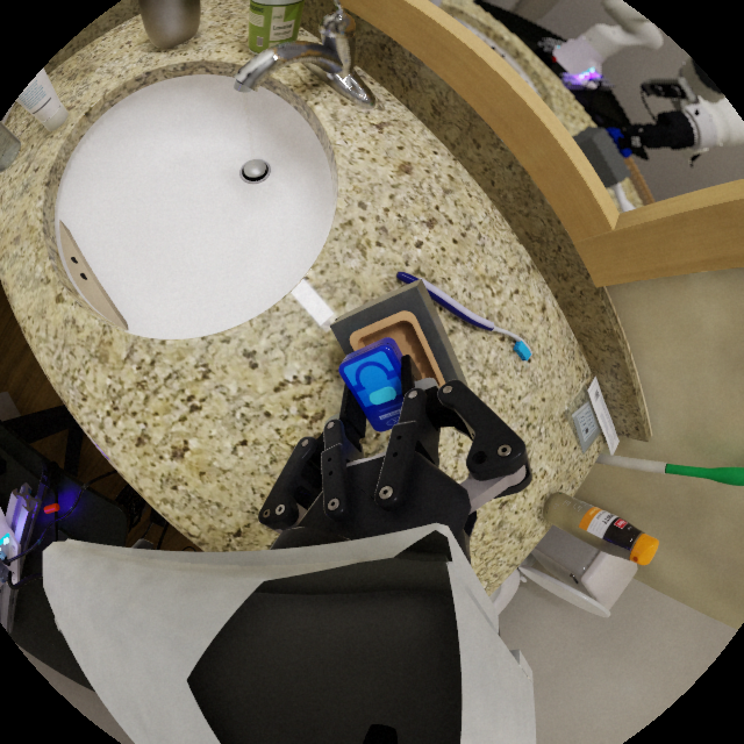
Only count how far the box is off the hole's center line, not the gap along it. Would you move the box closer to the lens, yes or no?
Yes
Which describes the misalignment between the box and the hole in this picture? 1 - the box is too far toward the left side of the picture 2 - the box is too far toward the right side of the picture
1
